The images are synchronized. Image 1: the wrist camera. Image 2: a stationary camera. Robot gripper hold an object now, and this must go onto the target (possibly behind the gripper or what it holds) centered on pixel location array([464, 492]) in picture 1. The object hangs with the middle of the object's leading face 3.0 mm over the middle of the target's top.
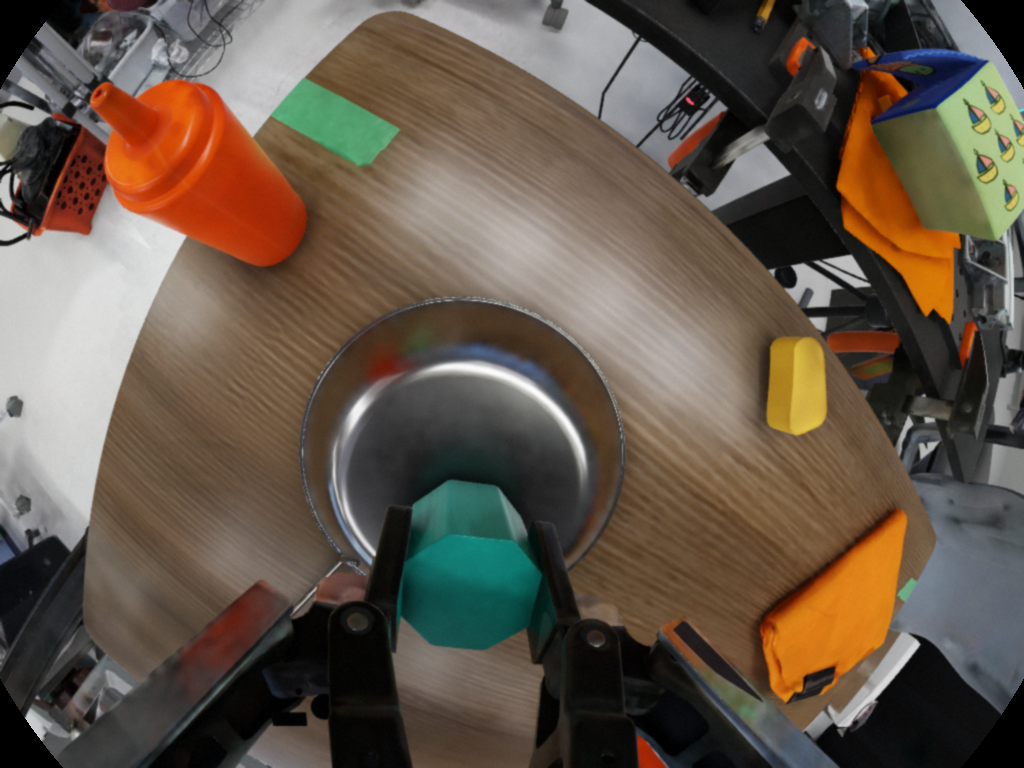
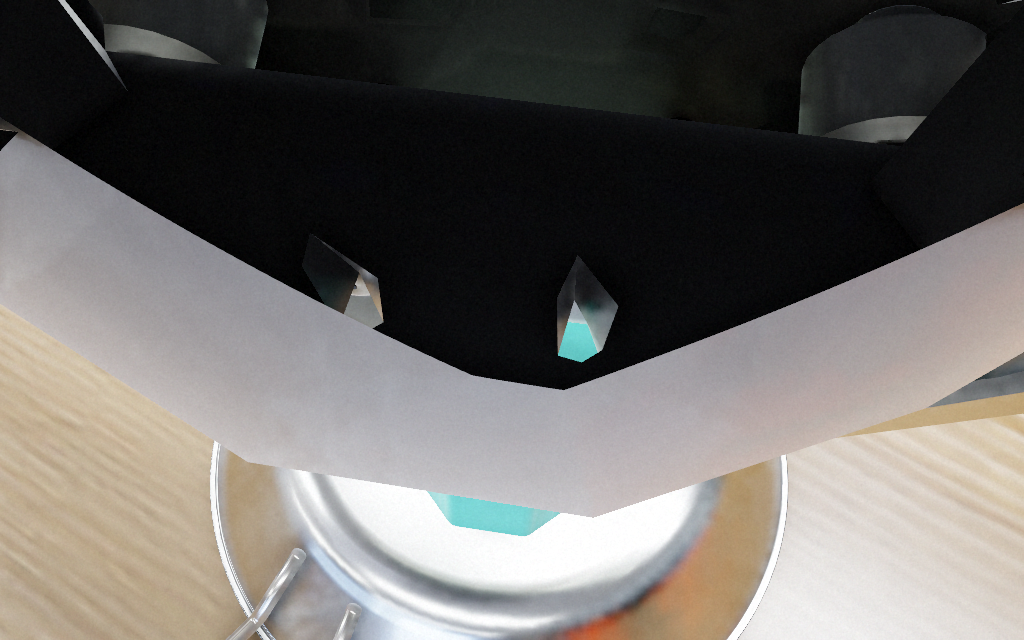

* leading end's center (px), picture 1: (464, 531)
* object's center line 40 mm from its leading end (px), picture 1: (470, 597)
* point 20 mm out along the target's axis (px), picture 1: (465, 516)
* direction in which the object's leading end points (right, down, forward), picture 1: [-0.14, -0.10, 0.98]
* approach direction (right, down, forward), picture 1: [-0.13, -0.10, 0.99]
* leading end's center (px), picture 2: (505, 446)
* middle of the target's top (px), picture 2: (504, 394)
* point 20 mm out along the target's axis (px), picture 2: (506, 348)
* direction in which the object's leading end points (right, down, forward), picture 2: [-0.04, 0.53, 0.85]
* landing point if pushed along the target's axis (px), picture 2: (505, 452)
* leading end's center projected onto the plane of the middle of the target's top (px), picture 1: (464, 527)

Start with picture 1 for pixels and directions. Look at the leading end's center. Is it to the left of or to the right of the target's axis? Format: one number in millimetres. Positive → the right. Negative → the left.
-0.6

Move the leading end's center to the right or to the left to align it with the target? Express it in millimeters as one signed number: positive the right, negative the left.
+0.6

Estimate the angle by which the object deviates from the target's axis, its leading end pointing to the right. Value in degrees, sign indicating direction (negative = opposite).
-1

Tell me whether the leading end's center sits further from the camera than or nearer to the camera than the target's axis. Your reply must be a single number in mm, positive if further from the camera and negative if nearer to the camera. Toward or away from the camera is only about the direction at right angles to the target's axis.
+13.6

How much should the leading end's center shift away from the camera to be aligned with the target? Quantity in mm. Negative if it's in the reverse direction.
-13.6

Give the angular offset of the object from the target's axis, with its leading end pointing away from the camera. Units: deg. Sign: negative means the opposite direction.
0

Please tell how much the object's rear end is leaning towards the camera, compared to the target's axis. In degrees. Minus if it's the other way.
0

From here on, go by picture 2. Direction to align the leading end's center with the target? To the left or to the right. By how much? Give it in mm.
left, 0.8 mm
